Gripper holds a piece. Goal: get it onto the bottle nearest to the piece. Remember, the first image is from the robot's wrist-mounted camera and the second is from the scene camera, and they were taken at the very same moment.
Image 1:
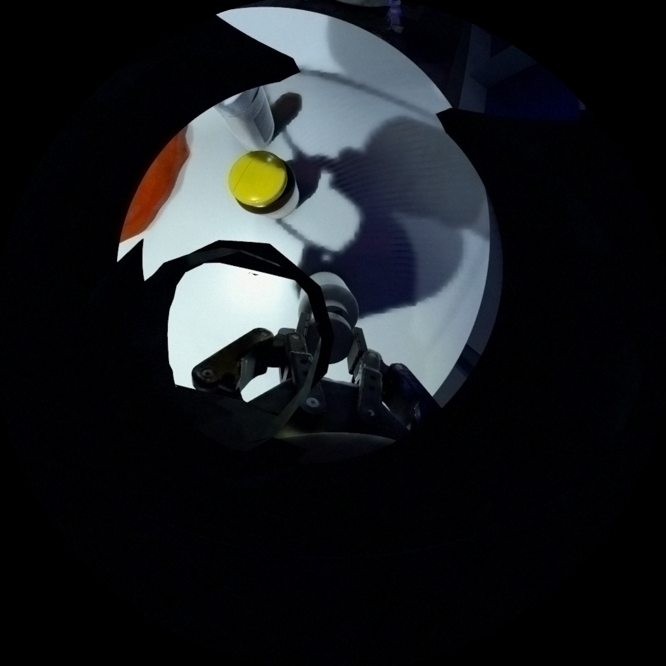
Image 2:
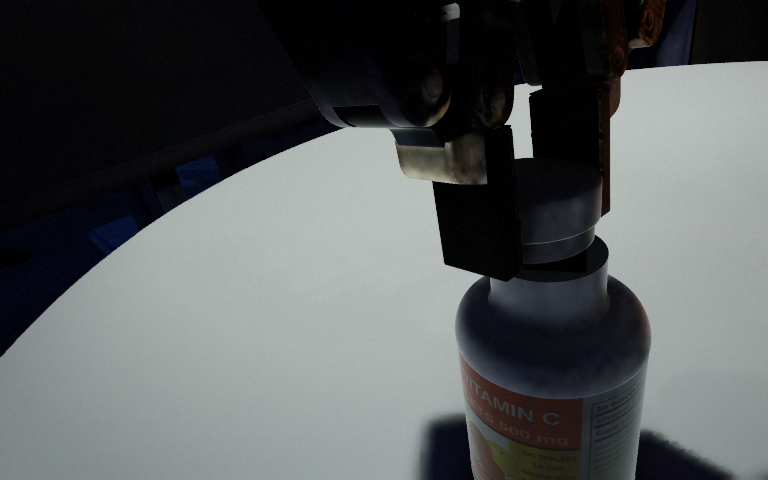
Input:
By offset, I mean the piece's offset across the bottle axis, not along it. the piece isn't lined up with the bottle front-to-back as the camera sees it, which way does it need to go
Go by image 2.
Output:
forward, toward the camera
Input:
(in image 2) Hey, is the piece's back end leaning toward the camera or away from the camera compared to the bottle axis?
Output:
away
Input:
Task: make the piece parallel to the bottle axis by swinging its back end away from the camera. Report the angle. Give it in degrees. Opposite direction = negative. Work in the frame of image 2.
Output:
-3.4
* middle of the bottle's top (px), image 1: (331,324)
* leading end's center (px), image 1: (327,333)
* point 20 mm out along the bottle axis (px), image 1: (333,334)
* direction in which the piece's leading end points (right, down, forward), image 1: [-0.04, -0.43, 0.90]
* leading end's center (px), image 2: (526,233)
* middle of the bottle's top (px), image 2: (546,250)
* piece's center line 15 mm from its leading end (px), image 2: (524,185)
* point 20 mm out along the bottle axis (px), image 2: (545,184)
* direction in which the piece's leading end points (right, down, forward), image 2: [0.15, 0.90, 0.41]
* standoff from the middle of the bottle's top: 0.26 cm
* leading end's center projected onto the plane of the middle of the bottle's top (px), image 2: (526,241)
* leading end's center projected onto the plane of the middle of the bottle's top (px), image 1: (327,331)
